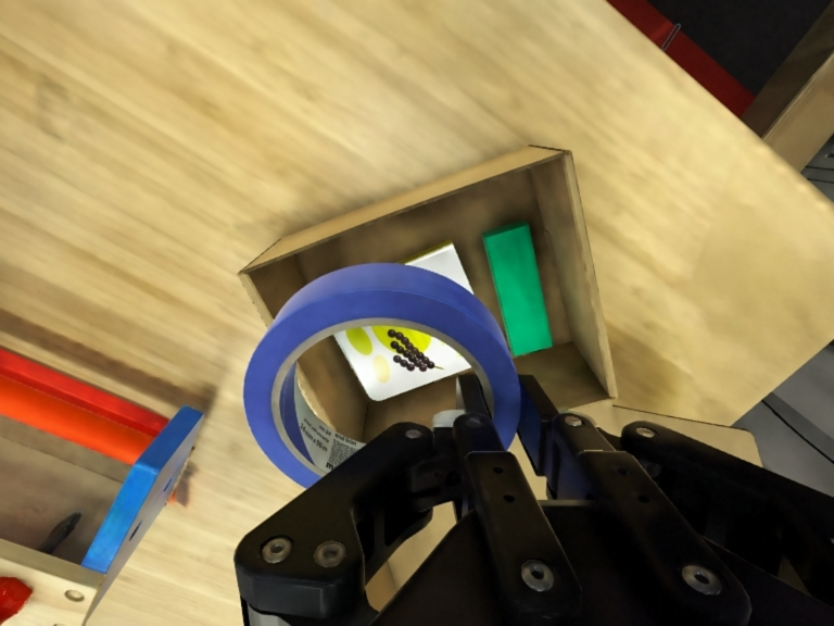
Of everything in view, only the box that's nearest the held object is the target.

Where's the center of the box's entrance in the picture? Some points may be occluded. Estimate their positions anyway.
(442, 343)

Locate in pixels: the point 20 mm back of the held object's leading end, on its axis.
(384, 408)

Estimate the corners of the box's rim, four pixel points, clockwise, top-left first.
(244, 271), (559, 153), (612, 406), (360, 476)

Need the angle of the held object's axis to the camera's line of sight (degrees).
36°

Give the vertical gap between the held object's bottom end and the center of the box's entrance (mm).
55.0 mm

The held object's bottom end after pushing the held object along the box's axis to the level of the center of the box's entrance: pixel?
(394, 321)

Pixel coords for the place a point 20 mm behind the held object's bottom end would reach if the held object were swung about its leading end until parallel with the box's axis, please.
(383, 406)

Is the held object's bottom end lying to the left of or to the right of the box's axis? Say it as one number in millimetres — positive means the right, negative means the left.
-26.6

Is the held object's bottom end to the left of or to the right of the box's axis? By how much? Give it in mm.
Left, 26.6 mm

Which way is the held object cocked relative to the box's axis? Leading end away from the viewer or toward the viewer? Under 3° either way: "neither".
neither

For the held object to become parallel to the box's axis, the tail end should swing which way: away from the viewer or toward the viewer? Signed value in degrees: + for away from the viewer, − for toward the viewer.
-2

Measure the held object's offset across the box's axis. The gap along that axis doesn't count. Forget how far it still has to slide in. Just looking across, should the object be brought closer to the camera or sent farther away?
farther away

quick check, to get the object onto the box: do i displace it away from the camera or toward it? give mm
away from the camera, 13.6 mm

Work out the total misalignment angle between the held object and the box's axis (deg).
2°
